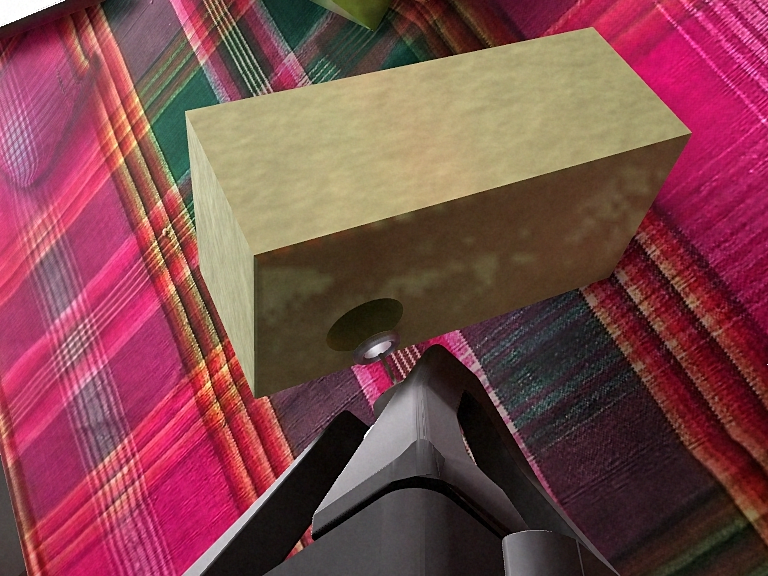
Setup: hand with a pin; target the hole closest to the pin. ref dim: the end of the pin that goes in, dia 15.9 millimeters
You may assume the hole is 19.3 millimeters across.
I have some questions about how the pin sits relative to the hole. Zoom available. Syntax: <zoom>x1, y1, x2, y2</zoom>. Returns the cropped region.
<zoom>320, 270, 470, 420</zoom>
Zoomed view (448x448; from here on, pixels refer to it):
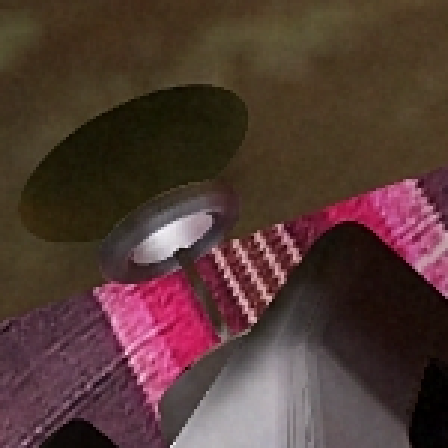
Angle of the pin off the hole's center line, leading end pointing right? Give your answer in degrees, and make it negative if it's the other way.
-1
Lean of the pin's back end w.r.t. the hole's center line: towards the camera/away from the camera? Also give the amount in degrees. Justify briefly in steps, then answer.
Leading end at (159, 214)
10 mm back along its center line: (218, 321)
If it were straight, that would be at (214, 317)
The difference has a component of 6.0 px away from the camera
At about 5.24 px/mm, that's 6.0 / 5.24 = 1.1 mm
Its back end leans asin(1.1 / 10) = 6° that way, so its leading end points towards the camera
Final answer: 6° away
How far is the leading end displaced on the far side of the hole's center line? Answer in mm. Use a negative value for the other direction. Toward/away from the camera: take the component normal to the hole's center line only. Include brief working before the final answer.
Leading end at (159, 214), hole at (135, 165)
Gap along the axis ≈ 0.7 mm
Pushed straight in, it lands at (156, 208)
Its miss has a component of 47.6 px away from the camera
Scale that way ≈ 5.9 px/mm
Offset = 47.6 / 5.9 = 8.1 mm
Final answer: 8.1
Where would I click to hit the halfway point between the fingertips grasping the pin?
(257, 377)
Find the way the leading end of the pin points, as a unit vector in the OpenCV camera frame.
[-0.46, -0.80, 0.39]
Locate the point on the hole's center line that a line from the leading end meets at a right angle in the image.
(138, 172)
